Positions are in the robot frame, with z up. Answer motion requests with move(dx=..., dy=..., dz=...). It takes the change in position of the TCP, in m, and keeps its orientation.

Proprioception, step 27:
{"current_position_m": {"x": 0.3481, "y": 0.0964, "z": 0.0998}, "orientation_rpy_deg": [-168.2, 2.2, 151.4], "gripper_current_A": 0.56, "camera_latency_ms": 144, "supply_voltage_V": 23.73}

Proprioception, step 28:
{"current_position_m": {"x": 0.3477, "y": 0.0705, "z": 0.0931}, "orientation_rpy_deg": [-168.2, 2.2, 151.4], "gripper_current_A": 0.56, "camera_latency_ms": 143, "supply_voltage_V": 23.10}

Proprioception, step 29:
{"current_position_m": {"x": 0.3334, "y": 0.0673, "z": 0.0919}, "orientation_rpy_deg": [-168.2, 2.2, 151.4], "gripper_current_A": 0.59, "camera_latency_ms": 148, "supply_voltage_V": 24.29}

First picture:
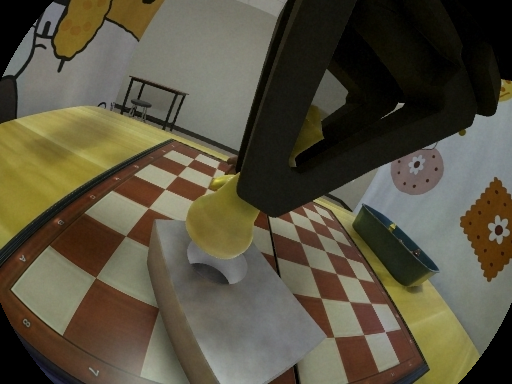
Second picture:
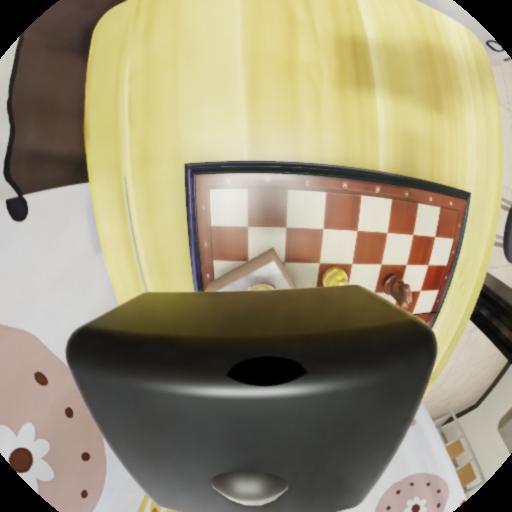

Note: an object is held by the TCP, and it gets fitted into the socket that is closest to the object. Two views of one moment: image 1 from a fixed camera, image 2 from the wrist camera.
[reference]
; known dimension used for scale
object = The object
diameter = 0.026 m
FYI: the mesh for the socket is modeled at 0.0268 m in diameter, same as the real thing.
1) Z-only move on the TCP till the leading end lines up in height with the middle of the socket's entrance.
move(dx=0.0000, dy=0.0000, dz=-0.0115)
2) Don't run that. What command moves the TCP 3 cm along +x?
move(dx=0.0300, dy=0.0000, dz=0.0000)
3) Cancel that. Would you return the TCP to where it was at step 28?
move(dx=0.0143, dy=0.0032, dz=0.0012)
